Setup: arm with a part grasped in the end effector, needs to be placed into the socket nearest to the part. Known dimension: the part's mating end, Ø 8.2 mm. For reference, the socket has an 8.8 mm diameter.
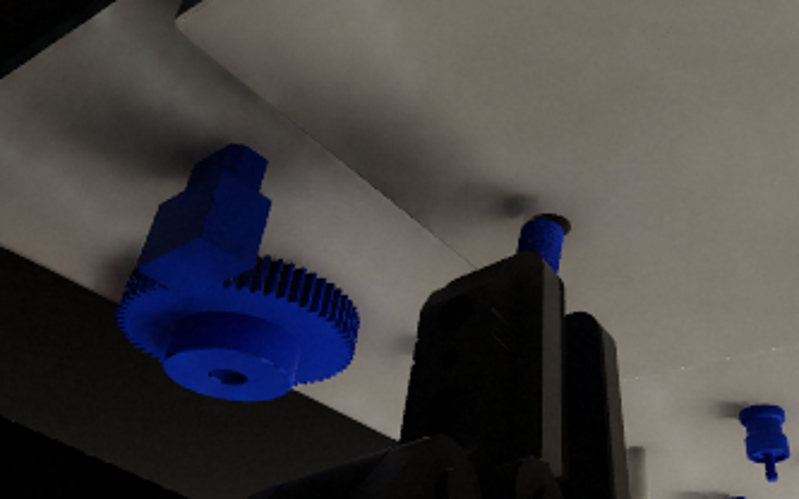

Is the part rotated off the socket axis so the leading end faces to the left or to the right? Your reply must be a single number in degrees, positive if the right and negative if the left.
8
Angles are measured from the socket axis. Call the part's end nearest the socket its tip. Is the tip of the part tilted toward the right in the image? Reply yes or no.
yes
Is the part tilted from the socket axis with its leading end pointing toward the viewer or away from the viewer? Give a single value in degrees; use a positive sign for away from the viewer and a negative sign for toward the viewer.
5
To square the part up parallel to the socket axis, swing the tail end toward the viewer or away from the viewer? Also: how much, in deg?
Away, 5 degrees
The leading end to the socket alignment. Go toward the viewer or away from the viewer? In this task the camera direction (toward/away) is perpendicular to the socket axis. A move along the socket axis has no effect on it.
Away
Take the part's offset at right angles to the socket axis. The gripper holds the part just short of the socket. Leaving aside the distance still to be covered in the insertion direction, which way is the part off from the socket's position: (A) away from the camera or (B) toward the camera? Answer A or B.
B
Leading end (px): (542,232)
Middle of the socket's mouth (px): (547,227)
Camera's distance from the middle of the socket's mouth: 15.6 cm
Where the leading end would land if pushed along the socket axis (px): (542,208)
